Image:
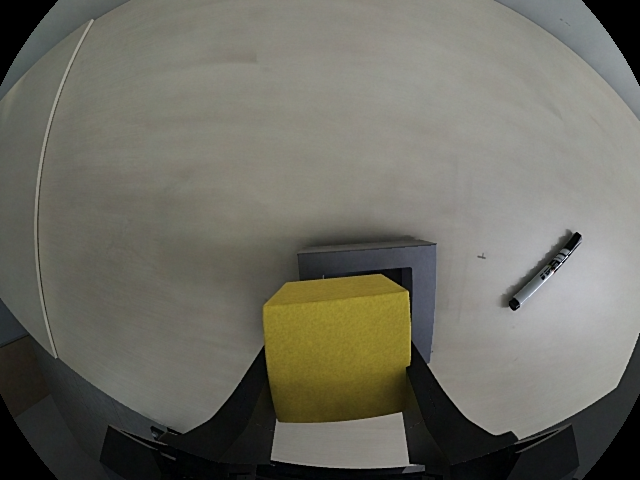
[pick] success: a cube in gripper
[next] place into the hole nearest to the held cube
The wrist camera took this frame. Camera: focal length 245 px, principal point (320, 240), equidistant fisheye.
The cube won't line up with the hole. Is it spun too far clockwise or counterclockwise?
It's spun 2° too far counterclockwise.
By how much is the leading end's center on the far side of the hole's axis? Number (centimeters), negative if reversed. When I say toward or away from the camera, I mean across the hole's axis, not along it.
-0.83
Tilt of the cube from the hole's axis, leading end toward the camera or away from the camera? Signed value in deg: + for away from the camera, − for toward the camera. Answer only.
5
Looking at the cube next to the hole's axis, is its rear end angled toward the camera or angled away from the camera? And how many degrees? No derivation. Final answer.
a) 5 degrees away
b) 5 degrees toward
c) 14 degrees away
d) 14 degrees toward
b
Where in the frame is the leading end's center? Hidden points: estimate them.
(337, 324)
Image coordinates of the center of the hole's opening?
(369, 313)
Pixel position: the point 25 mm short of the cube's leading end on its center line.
(338, 339)
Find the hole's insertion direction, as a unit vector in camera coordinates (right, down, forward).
[0.04, -0.09, 1.00]
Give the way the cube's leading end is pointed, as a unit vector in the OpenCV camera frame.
[0.04, 0.01, 1.00]
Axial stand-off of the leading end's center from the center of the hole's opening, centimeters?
2.36 cm
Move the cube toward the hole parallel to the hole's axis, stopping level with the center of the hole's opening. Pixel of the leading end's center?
(336, 311)
